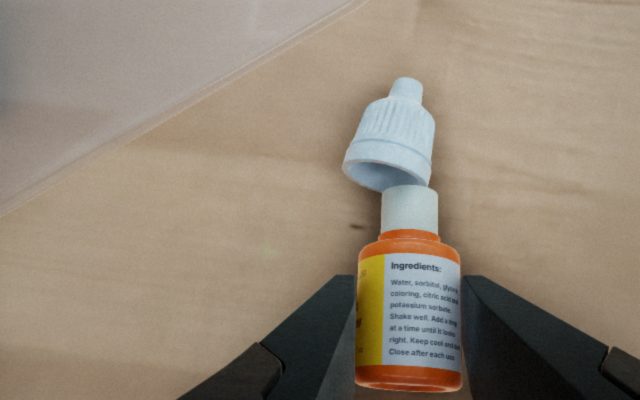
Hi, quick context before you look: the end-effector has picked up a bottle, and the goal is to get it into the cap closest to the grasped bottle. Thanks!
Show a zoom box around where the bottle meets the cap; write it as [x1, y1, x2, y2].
[250, 80, 540, 370]
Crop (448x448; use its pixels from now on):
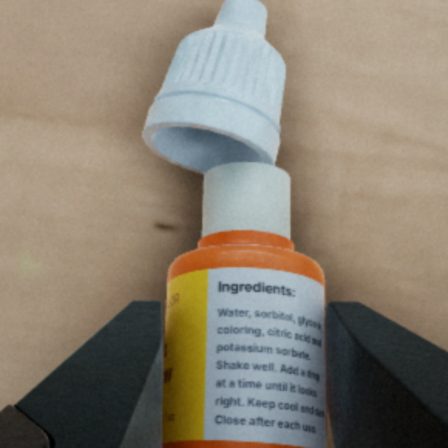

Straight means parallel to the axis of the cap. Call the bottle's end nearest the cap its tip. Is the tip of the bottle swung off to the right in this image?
No.

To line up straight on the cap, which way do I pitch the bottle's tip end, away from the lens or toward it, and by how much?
Toward the lens, 3°

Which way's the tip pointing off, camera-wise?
Away from the camera.

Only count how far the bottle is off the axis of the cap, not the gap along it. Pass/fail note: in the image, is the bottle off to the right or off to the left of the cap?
Off to the right

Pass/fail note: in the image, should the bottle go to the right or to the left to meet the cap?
To the left
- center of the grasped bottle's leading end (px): [246, 178]
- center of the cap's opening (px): [207, 152]
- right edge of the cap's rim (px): [263, 166]
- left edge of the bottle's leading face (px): [203, 176]
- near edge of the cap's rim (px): [211, 130]
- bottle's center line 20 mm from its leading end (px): [244, 334]
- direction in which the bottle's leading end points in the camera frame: [0.07, -0.93, 0.36]
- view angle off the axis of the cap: 69°
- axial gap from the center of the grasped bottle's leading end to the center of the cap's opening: 2 mm
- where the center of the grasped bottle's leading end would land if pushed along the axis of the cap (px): [249, 166]
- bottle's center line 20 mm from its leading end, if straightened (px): [208, 330]
